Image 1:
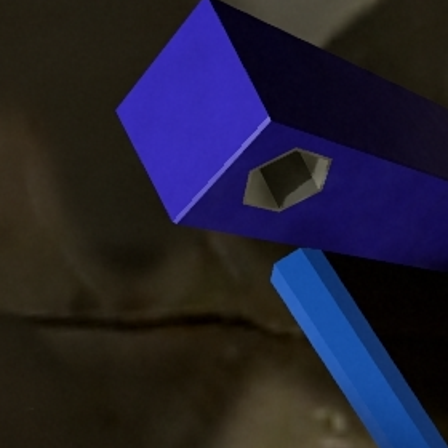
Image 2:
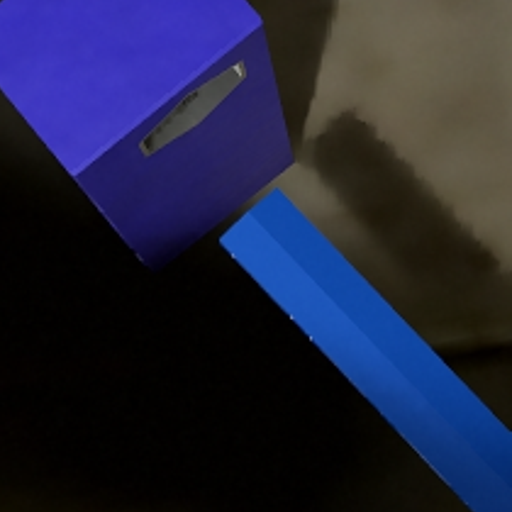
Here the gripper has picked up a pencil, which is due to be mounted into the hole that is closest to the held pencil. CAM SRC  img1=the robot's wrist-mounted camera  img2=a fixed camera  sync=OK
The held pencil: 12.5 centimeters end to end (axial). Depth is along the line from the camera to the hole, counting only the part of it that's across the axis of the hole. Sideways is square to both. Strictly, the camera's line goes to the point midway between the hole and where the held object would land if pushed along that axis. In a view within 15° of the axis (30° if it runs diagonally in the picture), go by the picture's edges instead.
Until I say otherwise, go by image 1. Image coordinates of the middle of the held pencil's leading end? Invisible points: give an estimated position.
(295, 265)

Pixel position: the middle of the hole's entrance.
(287, 181)

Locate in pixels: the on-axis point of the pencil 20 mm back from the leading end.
(364, 371)

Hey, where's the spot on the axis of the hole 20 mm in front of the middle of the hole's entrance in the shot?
(343, 290)

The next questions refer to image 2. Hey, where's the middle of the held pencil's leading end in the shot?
(248, 215)

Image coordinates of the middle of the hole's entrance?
(193, 109)

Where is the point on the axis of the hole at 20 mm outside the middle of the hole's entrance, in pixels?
(307, 246)

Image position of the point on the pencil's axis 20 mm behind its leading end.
(376, 350)

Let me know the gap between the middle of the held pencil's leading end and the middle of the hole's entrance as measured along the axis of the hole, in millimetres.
13.9

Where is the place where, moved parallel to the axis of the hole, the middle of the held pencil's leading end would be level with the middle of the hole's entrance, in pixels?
(168, 119)

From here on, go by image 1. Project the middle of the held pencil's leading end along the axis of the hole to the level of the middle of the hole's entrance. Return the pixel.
(255, 187)

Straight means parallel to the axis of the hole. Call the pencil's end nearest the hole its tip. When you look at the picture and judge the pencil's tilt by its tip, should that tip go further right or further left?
The tip should go further right.

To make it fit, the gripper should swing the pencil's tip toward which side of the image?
Right

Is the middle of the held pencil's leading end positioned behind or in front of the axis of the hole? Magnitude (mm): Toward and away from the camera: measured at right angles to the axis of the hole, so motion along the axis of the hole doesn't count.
1.7 mm in front

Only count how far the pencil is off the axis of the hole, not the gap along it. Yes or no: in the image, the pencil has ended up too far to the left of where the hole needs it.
Yes

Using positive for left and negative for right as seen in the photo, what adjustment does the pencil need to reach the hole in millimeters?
-4.9 mm

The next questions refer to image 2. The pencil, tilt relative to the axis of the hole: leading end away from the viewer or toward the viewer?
toward

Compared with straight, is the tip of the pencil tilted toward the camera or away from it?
The tip is tilted 5° toward the camera.
